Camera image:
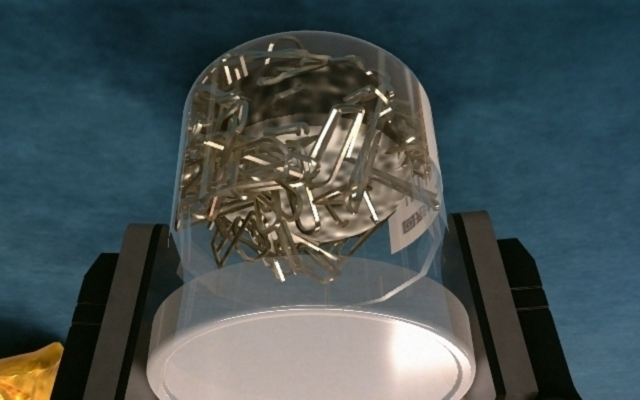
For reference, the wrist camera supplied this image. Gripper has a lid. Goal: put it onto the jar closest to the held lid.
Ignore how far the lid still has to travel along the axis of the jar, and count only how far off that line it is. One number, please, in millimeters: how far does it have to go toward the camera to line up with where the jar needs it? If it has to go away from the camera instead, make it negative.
+2.3 mm

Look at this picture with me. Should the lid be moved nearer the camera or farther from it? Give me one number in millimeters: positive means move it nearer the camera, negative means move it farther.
+2.3 mm
